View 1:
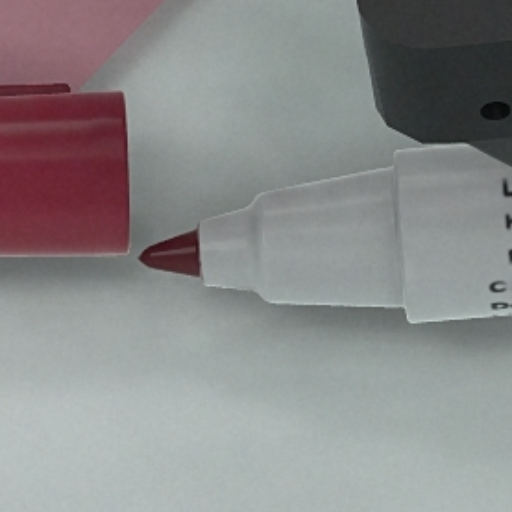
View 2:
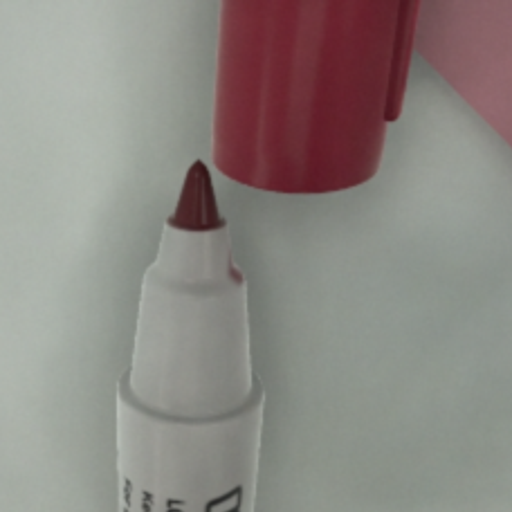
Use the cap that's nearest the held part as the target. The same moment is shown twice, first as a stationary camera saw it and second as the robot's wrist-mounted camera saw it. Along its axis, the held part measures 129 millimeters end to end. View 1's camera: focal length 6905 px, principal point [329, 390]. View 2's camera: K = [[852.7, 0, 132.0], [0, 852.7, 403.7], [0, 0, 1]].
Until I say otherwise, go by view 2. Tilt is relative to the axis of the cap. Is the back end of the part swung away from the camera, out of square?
No
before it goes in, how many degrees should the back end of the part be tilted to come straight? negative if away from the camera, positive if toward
-6°
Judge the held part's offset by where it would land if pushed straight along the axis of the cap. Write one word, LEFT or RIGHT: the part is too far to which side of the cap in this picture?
LEFT
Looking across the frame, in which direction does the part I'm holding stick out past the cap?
To the left.
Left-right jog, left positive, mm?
-9 mm
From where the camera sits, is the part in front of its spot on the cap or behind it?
behind
